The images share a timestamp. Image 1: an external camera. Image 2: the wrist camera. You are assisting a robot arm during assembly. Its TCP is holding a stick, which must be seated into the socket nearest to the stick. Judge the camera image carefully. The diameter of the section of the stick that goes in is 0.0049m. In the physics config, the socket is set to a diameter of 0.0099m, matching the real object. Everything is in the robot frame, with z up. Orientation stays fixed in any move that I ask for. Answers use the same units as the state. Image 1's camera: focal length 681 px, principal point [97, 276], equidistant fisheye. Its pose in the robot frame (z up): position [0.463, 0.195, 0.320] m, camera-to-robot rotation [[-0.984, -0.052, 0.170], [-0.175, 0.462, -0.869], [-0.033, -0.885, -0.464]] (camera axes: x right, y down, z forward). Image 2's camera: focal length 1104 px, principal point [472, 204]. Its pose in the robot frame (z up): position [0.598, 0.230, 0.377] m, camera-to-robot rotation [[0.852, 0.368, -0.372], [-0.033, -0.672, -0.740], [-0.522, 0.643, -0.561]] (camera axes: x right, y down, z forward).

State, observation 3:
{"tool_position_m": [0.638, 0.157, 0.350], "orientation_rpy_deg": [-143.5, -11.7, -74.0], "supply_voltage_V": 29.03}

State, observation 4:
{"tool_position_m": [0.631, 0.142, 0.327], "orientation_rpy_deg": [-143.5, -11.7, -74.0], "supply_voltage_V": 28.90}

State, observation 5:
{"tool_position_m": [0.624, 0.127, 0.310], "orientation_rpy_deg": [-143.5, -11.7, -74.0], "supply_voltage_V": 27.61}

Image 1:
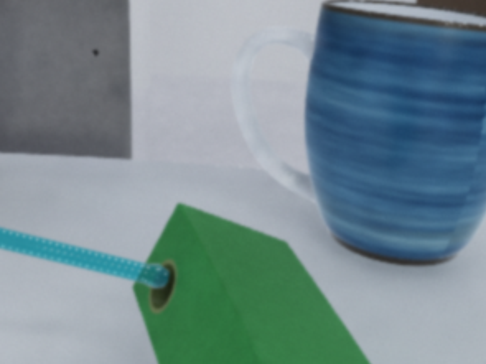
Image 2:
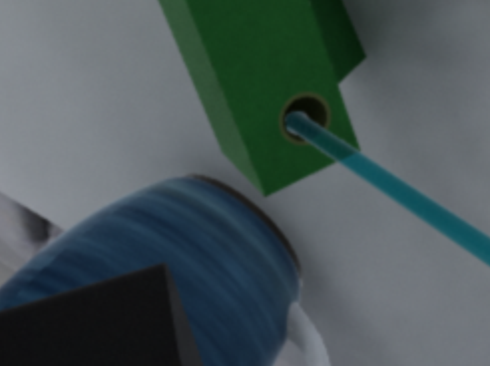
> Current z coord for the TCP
0.310
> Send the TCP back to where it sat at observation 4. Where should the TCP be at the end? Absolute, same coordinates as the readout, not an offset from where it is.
[0.631, 0.142, 0.327]
